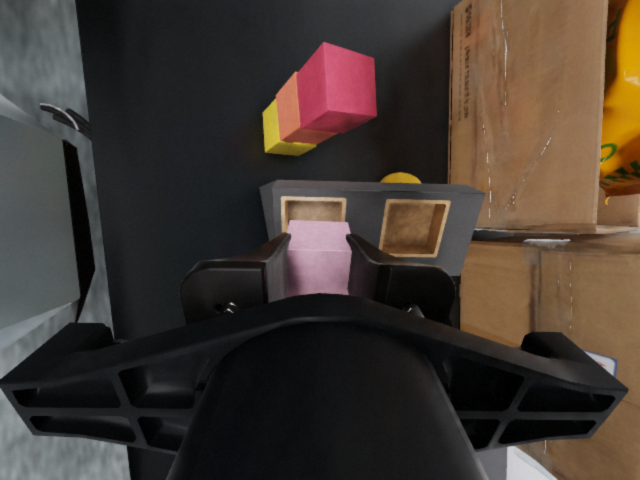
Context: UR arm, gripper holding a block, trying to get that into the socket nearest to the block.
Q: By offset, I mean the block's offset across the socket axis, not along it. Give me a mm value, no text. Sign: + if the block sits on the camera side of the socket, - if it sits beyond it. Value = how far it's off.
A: -3.2

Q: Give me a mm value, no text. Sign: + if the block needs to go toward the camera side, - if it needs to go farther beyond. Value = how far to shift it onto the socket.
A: 3.2

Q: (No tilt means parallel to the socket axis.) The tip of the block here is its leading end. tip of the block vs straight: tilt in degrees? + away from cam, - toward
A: -4°

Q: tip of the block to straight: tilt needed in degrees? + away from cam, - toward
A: +4°

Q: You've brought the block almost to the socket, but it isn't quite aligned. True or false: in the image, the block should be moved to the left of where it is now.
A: True
